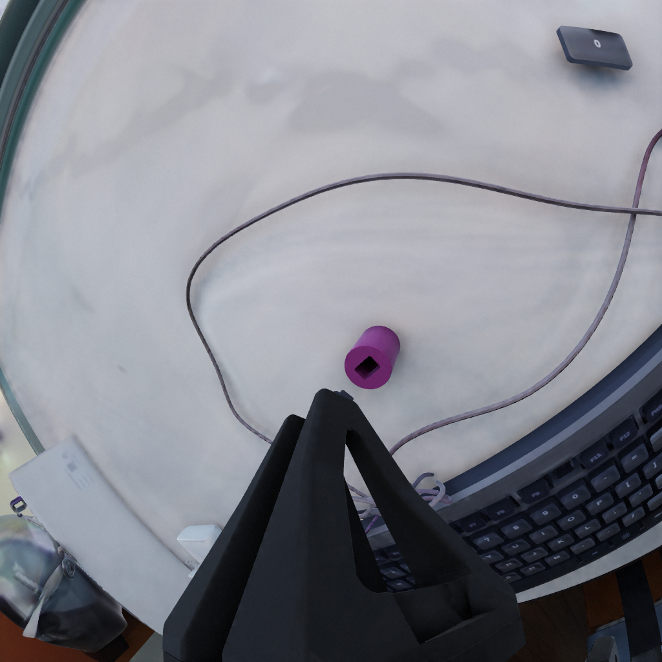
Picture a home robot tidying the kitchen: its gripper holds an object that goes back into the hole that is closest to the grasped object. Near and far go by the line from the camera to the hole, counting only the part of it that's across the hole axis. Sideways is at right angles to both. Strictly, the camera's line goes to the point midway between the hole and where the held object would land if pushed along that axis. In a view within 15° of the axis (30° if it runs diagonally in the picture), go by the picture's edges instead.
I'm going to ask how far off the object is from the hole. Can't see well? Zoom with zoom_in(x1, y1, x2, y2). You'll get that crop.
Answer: zoom_in(310, 340, 410, 440)
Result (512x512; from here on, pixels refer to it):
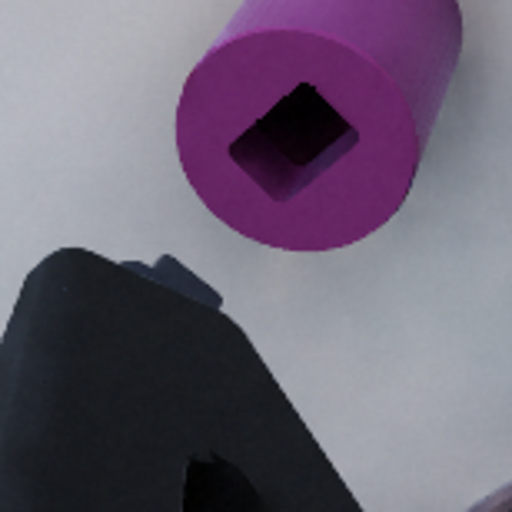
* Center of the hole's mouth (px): (292, 144)
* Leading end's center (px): (161, 313)
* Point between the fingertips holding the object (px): (50, 355)
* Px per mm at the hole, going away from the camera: 10.9
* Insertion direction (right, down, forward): [0.33, -0.32, 0.89]
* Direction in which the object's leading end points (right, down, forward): [0.33, -0.30, 0.89]
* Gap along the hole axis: 24.0 mm
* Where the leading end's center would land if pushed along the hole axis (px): (250, 164)
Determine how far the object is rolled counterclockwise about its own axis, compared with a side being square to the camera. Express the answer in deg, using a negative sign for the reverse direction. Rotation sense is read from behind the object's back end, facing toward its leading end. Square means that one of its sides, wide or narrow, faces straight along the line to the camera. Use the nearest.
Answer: -9
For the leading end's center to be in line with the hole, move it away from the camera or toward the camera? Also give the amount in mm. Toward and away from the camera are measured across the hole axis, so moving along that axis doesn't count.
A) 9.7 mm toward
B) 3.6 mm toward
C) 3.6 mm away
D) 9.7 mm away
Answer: B
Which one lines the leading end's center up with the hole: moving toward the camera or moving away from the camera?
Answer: Toward
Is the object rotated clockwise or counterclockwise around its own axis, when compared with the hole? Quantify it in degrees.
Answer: Counterclockwise, 7 degrees
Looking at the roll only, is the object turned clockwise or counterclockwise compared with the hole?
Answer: Counterclockwise
